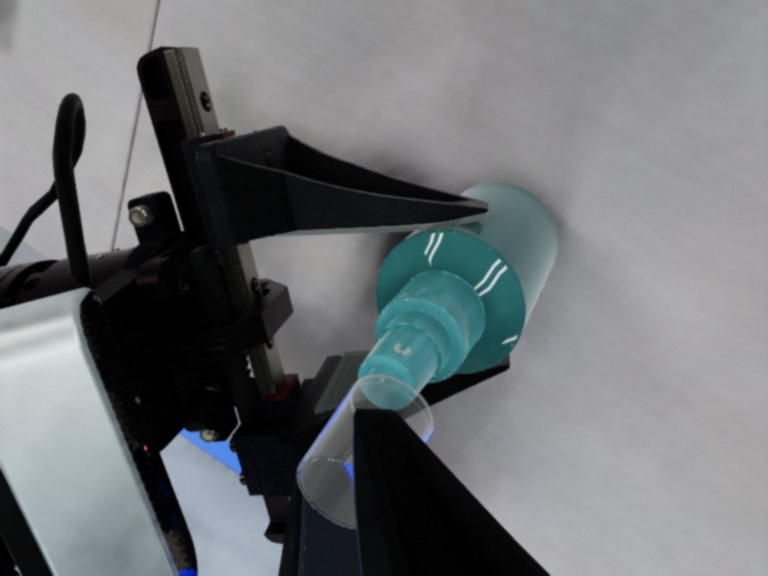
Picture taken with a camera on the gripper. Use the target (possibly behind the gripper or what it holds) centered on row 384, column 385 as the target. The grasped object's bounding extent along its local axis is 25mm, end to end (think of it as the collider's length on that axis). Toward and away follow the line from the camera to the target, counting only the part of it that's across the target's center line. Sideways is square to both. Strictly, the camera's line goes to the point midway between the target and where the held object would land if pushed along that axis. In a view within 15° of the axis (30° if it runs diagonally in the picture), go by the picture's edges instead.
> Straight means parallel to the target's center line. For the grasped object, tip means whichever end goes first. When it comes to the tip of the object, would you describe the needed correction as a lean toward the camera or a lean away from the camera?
Away

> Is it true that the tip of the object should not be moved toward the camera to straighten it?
Yes

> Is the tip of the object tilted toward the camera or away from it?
toward

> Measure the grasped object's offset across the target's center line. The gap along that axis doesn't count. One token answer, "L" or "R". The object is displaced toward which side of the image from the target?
R

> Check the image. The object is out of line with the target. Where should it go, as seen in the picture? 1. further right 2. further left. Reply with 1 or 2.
2

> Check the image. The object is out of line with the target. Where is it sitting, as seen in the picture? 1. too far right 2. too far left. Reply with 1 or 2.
1

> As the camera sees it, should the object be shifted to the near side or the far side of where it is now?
the near side

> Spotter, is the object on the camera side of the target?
No

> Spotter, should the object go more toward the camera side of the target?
Yes
